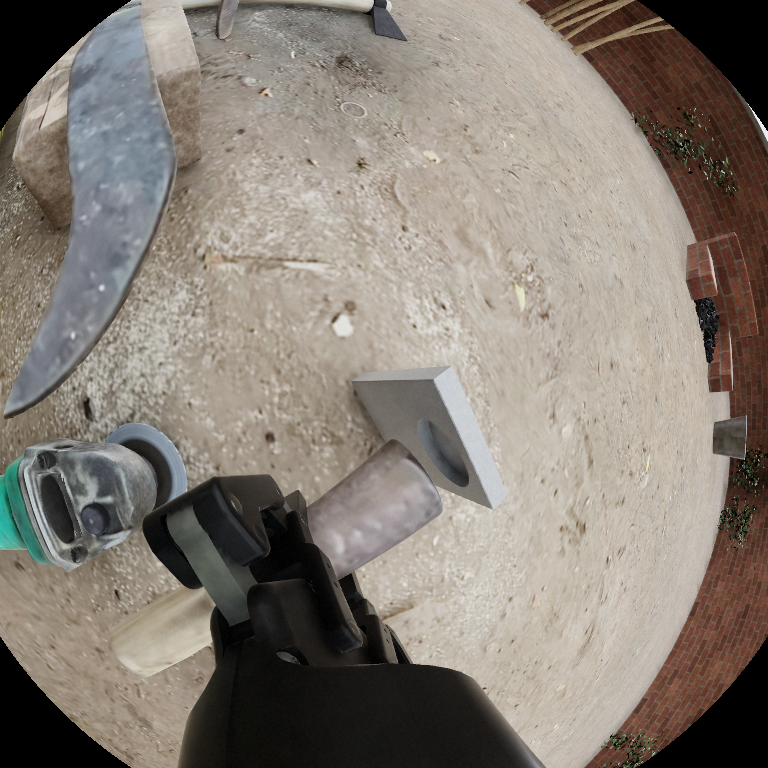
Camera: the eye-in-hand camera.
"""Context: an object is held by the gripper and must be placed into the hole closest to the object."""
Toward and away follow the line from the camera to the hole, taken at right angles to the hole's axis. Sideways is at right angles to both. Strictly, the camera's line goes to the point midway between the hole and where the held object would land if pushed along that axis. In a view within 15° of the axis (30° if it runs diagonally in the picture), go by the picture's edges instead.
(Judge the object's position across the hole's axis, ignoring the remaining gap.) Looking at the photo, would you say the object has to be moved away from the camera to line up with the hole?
Yes

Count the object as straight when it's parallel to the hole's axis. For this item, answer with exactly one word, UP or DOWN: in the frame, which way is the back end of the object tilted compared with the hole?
UP
